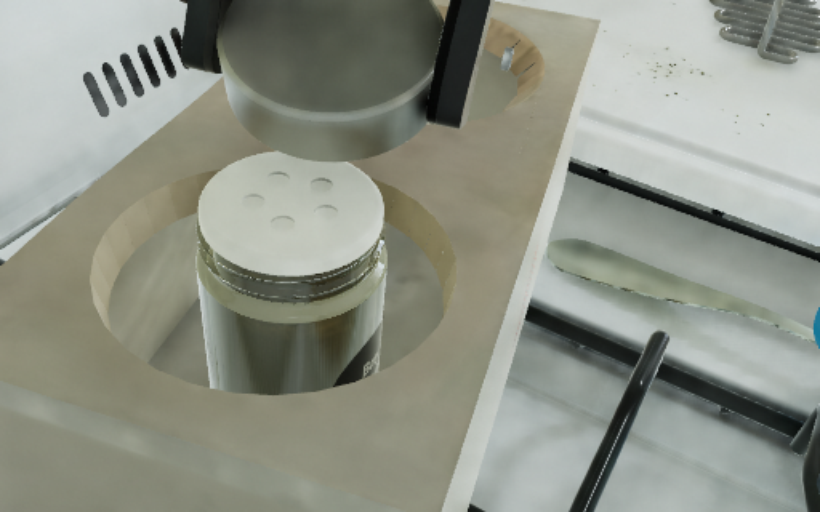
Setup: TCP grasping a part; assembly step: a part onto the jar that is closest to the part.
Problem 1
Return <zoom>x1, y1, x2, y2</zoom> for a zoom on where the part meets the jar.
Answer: <zoom>150, 0, 550, 400</zoom>
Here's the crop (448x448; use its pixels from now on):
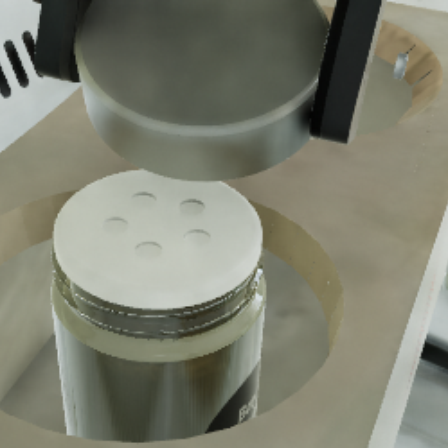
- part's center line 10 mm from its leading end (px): (205, 48)
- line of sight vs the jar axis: 53°
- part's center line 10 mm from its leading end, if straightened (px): (209, 39)
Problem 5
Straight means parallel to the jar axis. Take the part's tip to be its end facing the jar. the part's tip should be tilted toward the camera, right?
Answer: yes
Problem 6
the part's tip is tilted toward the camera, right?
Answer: no
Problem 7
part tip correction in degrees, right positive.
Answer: -4
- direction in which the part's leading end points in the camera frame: [-0.03, 0.54, 0.84]
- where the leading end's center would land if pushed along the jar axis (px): (205, 189)
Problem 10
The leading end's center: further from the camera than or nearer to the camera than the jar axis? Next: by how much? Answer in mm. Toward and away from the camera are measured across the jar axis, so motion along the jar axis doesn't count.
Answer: 11 mm further
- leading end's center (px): (208, 89)
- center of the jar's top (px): (159, 223)
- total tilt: 17°
